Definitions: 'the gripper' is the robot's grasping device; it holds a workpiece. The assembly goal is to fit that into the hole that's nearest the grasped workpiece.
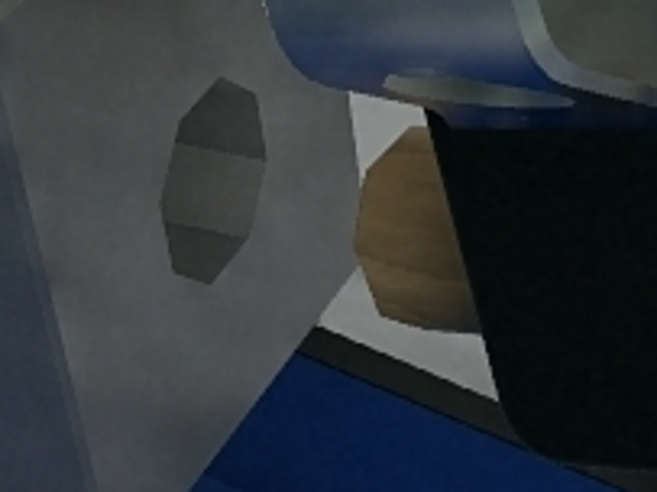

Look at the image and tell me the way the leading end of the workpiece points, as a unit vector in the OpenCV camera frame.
[-0.87, -0.09, 0.48]
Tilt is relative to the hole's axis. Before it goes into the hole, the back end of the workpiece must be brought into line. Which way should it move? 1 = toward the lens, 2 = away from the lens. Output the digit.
2
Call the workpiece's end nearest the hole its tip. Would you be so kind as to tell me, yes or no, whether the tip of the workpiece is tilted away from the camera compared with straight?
Yes
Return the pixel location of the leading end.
[407, 228]
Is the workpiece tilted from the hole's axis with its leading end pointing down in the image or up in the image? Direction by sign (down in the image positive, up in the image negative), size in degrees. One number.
+6
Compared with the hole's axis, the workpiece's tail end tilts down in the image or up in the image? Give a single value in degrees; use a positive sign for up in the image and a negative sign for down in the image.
+6
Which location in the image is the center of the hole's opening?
[215, 182]
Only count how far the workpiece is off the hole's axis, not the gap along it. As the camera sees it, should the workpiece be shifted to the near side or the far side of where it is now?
the far side
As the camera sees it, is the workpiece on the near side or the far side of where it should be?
the near side
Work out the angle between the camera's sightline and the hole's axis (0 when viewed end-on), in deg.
63 degrees
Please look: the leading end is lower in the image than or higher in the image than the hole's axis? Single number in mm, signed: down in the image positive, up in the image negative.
+0.4
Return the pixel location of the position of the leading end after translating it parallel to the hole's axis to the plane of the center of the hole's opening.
[191, 183]
